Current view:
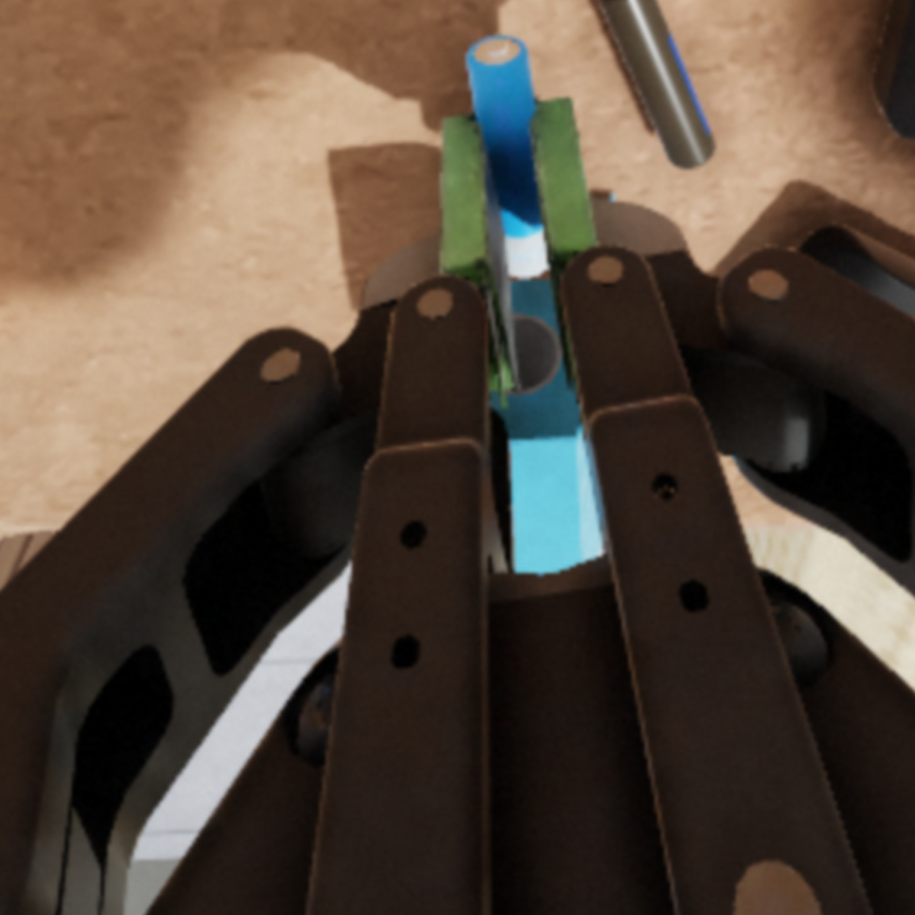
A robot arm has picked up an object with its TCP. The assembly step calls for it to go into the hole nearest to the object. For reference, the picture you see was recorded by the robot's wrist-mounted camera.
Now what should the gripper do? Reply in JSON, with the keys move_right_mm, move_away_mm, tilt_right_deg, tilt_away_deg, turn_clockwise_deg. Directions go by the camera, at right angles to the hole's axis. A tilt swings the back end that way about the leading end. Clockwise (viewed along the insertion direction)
{"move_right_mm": -3.0, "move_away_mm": -10.3, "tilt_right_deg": 4, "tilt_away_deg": -2, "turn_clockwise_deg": 0}
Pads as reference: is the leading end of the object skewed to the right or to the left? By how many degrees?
left, 1°
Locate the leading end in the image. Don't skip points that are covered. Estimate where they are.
(527, 256)
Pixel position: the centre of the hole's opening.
(516, 352)
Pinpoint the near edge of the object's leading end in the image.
(528, 279)
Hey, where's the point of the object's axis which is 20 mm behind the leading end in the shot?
(513, 165)
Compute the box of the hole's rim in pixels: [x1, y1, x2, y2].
[476, 318, 557, 390]
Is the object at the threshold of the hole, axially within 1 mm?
no
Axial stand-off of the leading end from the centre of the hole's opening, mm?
10.8 mm
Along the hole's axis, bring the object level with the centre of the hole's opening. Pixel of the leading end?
(530, 302)
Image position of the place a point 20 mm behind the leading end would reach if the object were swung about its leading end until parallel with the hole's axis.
(521, 167)
